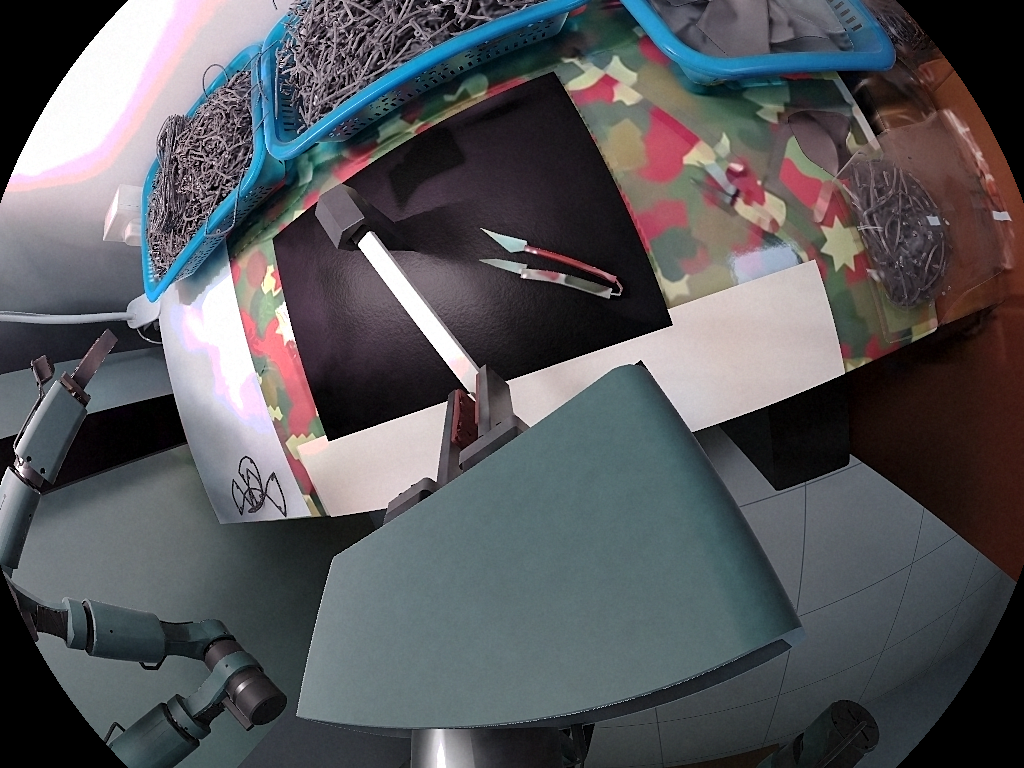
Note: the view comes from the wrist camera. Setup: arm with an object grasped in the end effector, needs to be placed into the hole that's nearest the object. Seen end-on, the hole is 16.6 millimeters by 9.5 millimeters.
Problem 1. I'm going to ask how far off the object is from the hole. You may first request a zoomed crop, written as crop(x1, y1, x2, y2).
crop(320, 190, 430, 300)
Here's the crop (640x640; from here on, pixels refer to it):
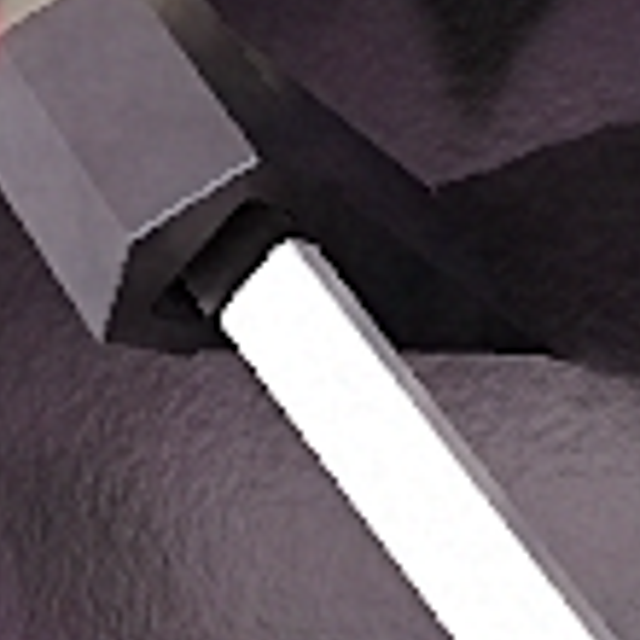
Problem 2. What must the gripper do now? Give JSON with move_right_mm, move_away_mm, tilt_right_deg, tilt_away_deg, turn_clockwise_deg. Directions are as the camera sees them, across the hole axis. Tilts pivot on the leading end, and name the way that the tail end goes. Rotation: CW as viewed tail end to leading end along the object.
{"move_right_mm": -2.6, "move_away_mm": 2.0, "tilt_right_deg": -1, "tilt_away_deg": -3, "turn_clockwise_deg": 3}
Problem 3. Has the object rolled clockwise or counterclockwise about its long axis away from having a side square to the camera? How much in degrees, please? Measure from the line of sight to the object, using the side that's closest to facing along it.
Counterclockwise, 25°
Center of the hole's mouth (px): (221, 263)
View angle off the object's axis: 61°
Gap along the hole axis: 6 mm
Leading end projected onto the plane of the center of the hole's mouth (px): (236, 240)
